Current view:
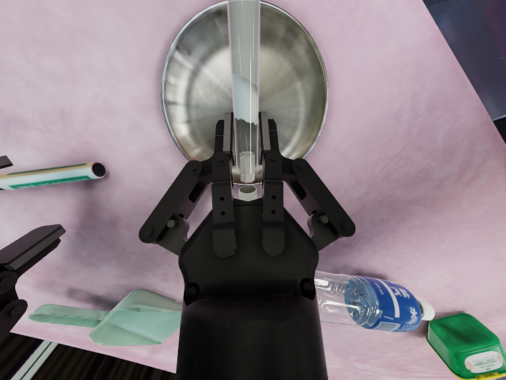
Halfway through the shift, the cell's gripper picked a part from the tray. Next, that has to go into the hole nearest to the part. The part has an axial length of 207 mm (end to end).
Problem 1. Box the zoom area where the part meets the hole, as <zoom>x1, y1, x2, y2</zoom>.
<zoom>190, 130, 290, 230</zoom>
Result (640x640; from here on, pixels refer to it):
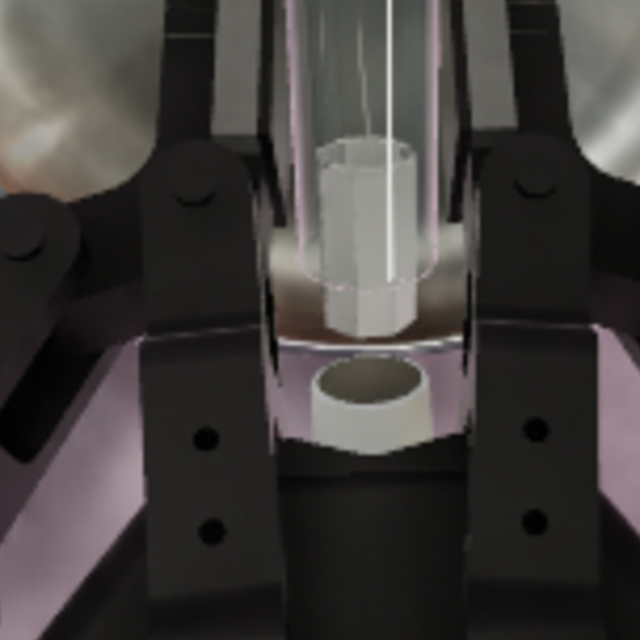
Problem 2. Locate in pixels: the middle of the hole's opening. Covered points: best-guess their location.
[370, 379]
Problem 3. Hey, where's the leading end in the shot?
[369, 314]
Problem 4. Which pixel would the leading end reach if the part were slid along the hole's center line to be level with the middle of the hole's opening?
[371, 359]
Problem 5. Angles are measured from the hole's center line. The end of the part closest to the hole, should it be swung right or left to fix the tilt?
It should be swung right.
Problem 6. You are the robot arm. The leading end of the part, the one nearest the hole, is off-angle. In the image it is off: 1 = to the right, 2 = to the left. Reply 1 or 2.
2
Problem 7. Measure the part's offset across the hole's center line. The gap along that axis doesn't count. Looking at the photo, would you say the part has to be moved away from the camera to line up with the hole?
No
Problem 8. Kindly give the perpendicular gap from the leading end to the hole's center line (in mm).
6.8
